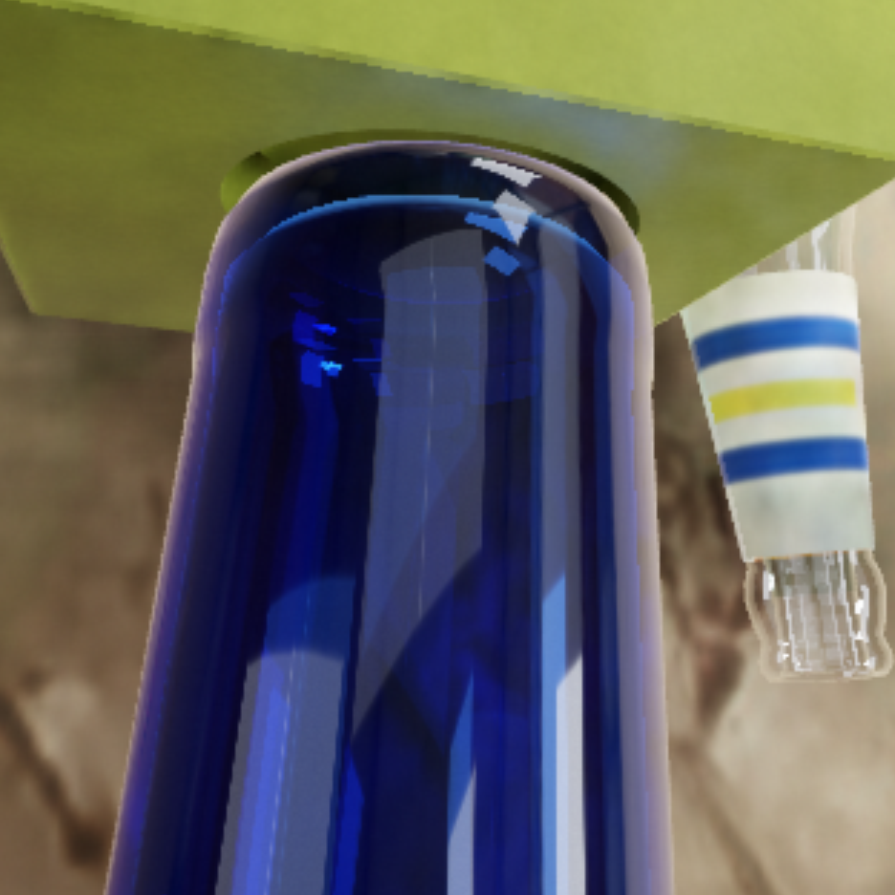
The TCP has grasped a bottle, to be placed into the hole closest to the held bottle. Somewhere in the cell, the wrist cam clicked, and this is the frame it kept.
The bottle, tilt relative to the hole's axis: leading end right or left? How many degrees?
1 degree left
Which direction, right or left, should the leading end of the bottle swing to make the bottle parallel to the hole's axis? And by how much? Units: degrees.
1 degree right
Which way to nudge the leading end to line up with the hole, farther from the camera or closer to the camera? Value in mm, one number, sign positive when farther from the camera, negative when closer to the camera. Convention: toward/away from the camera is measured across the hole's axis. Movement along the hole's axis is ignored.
8
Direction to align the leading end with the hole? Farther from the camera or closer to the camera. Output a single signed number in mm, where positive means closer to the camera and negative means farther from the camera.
-8
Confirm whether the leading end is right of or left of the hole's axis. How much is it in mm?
1 mm right
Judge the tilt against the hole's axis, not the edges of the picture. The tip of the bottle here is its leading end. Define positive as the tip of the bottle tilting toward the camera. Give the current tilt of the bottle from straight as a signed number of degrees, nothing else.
-7
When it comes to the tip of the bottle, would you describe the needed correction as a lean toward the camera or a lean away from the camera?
Toward
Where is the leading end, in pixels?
[434, 233]
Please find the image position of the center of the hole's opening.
[432, 221]
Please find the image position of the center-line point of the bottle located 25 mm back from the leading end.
[425, 394]
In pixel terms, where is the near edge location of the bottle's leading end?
[442, 131]
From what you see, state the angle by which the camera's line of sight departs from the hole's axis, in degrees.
69
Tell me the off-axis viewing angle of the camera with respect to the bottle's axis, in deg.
63
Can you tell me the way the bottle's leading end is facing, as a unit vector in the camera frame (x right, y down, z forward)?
[0.02, -0.88, 0.47]
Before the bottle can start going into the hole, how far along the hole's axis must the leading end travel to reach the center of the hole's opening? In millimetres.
5 mm
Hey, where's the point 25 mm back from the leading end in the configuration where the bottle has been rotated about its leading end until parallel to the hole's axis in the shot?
[421, 400]
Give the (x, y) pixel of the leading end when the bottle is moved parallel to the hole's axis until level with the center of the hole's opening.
[437, 201]
